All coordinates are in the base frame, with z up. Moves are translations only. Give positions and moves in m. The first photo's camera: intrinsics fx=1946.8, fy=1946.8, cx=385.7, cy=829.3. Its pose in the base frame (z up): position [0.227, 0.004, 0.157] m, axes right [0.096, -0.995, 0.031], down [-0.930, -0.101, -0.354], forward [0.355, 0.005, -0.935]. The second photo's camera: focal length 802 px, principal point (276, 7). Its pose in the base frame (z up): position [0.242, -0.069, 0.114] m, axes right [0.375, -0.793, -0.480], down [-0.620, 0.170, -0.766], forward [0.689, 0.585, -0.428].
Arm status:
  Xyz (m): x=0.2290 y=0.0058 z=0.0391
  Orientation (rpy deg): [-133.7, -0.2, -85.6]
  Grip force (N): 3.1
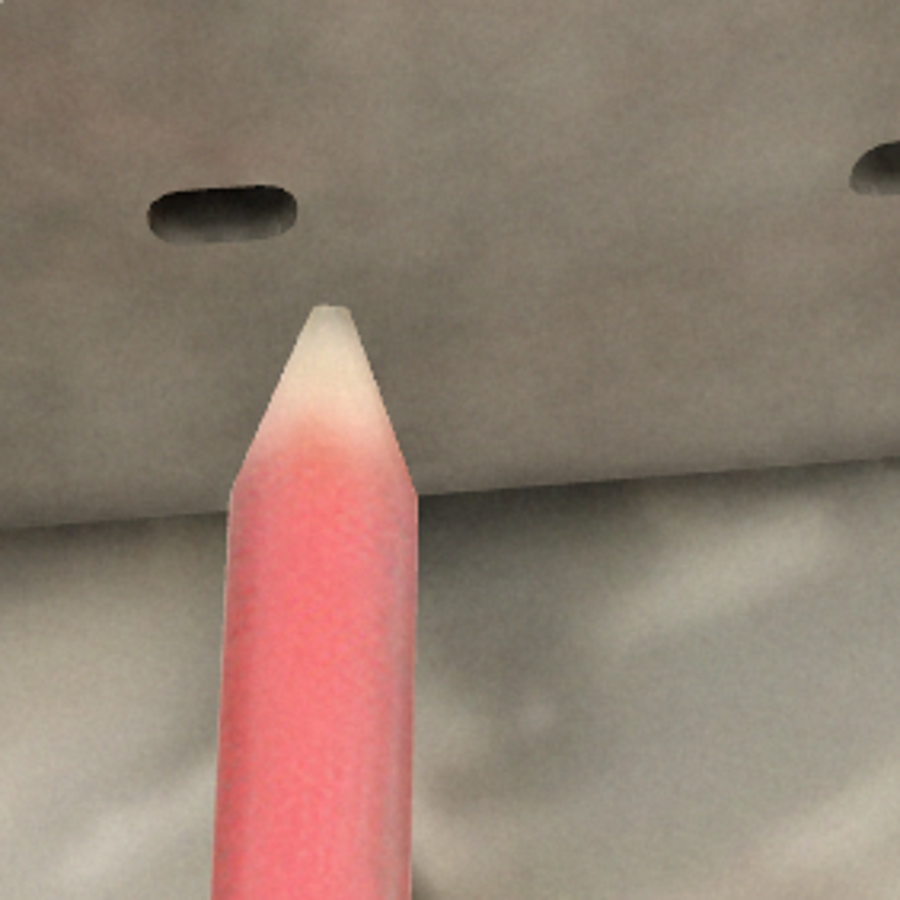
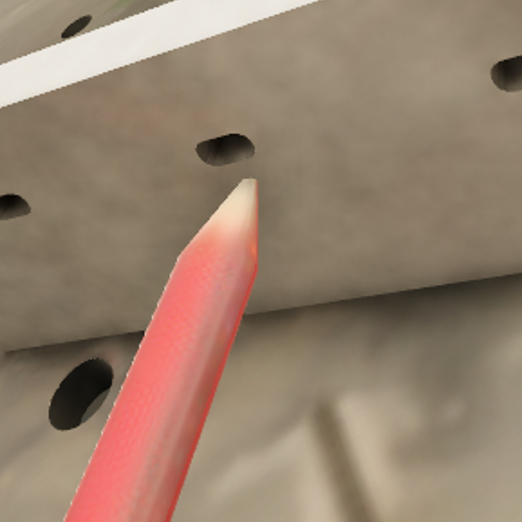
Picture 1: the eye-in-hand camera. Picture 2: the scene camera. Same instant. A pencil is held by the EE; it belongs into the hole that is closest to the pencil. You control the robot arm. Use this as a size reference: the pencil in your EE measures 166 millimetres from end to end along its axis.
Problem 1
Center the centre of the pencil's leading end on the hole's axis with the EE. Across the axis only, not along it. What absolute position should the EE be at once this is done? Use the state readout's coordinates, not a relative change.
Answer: x=0.2276 y=0.0125 z=0.0396
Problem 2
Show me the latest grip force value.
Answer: 3.1 N
